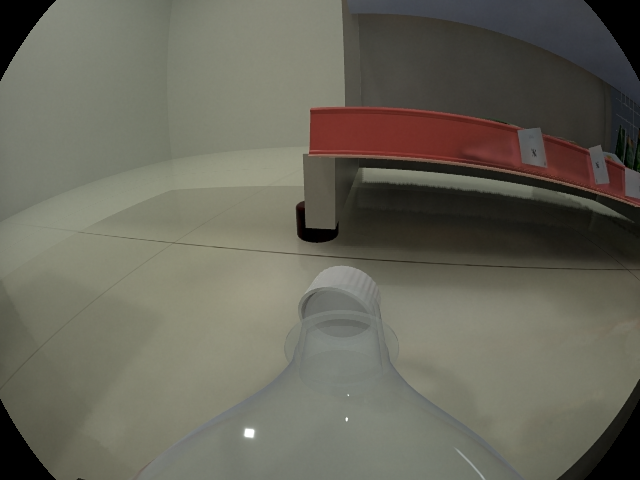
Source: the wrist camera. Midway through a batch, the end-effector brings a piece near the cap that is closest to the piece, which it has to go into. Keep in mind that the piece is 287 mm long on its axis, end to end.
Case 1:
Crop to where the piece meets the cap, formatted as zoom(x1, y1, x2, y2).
zoom(140, 100, 520, 480)
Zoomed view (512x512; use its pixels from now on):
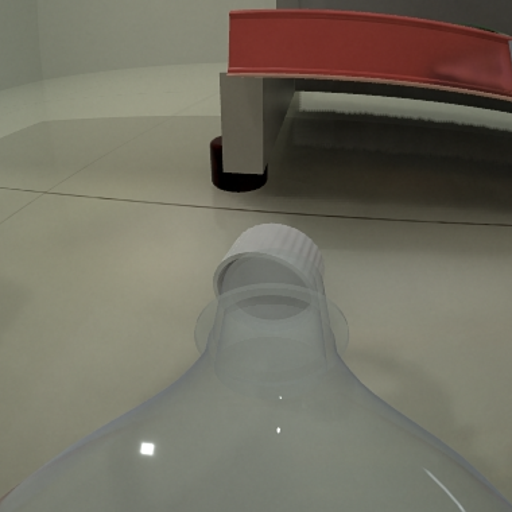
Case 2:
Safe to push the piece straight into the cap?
No. Swing the piece's tail end 14° left and 5° away from the camera, pivoting on its leading end. Shift the piece 1.6 mm left and 8.7 mm away from the camera. Then guide it straight in.
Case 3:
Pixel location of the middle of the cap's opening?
(262, 297)
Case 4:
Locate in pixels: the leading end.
(272, 289)
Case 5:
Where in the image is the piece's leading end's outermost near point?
(289, 250)
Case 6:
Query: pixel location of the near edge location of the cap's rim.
(278, 262)
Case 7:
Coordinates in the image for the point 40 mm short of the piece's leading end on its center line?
(267, 442)
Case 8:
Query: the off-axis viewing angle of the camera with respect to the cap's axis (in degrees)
45°
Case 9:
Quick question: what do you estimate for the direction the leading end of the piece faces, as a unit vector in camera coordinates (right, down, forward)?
[0.09, -0.40, 0.91]
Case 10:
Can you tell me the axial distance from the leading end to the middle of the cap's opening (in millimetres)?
4.9 mm
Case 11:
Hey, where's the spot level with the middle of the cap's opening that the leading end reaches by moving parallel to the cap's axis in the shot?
(278, 278)
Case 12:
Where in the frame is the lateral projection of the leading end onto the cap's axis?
(257, 308)
